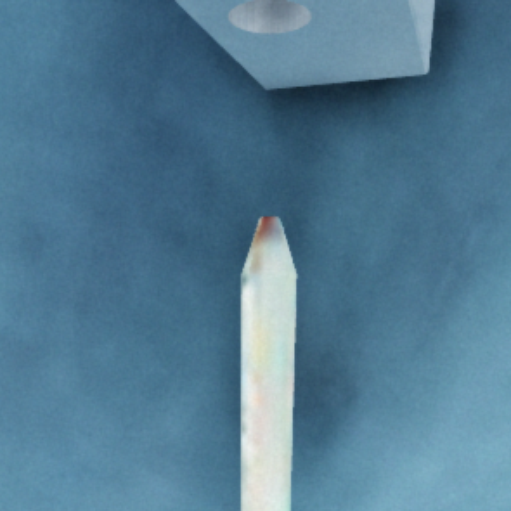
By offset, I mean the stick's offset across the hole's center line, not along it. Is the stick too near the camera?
No
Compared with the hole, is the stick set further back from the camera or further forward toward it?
Further back
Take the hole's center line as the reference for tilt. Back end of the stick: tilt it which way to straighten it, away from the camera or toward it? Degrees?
Away from the camera, 5.0°
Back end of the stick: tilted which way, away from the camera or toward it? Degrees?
Toward the camera, 5.0°
